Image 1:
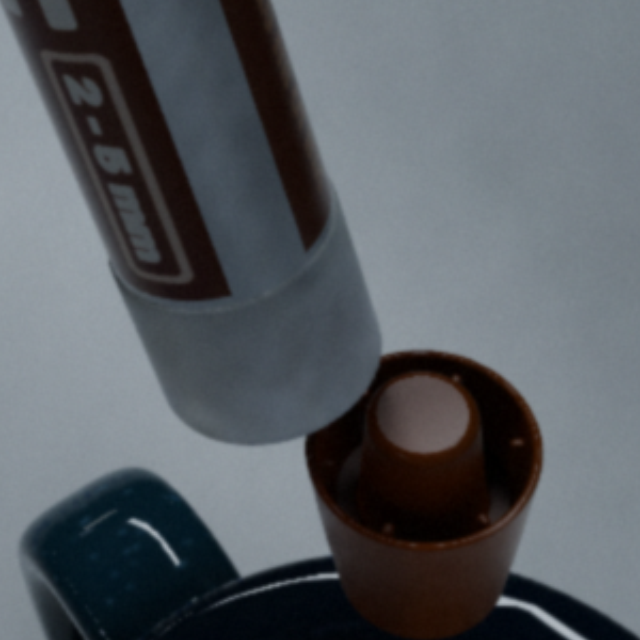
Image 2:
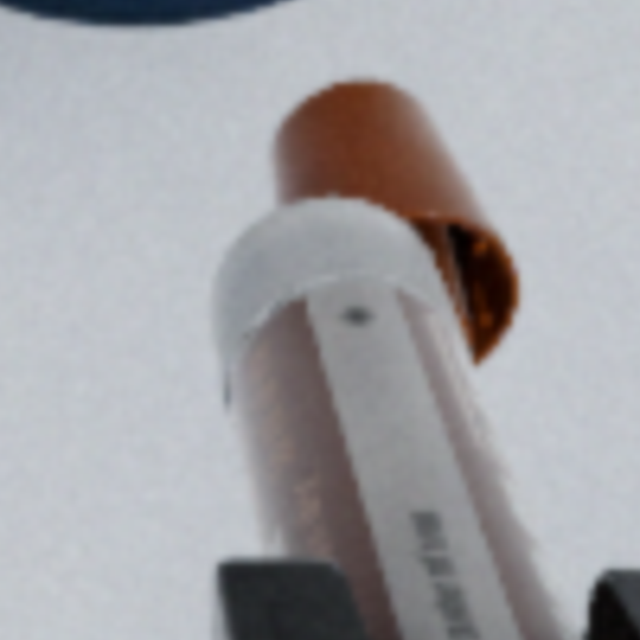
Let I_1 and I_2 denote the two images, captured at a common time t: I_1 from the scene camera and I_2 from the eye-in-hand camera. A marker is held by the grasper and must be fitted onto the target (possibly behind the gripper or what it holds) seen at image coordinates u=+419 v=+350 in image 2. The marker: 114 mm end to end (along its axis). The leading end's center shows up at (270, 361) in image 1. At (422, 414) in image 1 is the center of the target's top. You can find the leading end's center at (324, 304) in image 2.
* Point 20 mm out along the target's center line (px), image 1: (423, 281)
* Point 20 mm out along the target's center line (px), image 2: (474, 514)
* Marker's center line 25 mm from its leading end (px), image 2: (365, 441)
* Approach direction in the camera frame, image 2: [-0.05, -0.63, 0.78]
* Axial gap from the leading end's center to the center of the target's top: 4 mm
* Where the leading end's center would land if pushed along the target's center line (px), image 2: (315, 275)
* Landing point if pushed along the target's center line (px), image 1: (273, 384)
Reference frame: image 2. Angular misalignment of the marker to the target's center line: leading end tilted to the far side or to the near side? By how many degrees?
15° to the far side
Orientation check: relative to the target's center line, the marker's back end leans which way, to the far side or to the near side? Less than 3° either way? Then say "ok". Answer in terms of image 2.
Near side
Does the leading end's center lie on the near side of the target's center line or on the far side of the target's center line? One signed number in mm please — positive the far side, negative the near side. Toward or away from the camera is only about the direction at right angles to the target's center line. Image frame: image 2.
-10
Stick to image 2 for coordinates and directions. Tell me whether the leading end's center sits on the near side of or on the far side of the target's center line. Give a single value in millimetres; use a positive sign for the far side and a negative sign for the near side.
-10
